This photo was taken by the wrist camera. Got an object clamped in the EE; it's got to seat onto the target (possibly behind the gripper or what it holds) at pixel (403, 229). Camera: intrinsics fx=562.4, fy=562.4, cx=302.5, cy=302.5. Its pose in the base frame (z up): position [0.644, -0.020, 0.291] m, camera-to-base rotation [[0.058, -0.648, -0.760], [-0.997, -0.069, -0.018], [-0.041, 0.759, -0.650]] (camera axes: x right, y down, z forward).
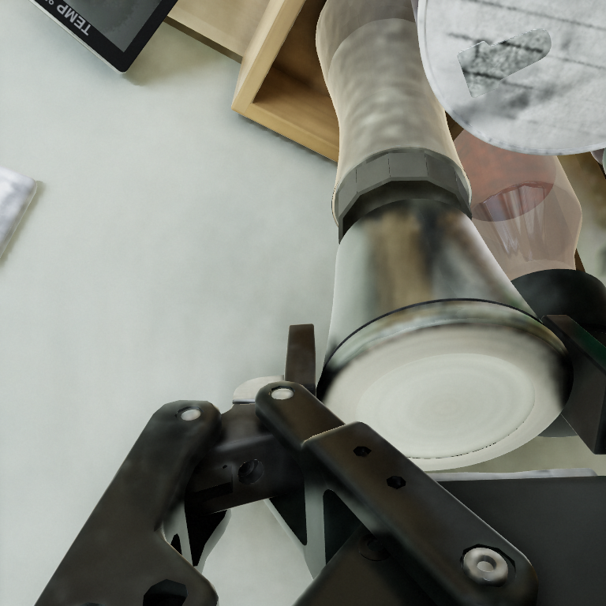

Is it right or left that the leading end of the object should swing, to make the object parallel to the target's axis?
right
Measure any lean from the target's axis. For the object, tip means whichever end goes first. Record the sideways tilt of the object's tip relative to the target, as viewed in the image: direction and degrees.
Left, 4°
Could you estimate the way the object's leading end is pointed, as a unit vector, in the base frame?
[-0.10, 0.05, -0.99]
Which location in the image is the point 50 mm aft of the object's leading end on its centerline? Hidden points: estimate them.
(435, 376)
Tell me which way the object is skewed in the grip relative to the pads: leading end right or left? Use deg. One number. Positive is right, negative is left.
0
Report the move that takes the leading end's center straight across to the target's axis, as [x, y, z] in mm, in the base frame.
[7.8, 2.4, 0.0]
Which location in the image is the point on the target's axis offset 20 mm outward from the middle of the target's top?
(408, 274)
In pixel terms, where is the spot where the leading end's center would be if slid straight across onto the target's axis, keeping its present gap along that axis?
(404, 241)
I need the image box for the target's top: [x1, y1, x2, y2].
[338, 176, 470, 274]
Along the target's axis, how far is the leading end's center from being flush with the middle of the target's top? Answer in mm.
5 mm
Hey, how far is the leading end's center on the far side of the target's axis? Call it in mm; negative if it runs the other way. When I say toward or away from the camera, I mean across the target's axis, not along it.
8
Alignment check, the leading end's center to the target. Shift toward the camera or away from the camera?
toward
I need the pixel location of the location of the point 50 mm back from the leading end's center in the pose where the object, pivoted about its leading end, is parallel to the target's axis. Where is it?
(421, 387)
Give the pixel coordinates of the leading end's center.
(407, 258)
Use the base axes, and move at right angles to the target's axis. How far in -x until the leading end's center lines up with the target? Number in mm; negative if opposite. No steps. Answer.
-8
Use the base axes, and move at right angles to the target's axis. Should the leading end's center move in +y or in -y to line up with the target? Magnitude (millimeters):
+y, 2 mm
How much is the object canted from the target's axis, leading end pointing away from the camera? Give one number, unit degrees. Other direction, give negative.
5
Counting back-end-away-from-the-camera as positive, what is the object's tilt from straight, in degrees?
-5 degrees
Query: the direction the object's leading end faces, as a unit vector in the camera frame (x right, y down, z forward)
[-0.02, -0.69, 0.72]
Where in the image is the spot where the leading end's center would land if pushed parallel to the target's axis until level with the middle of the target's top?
(405, 247)
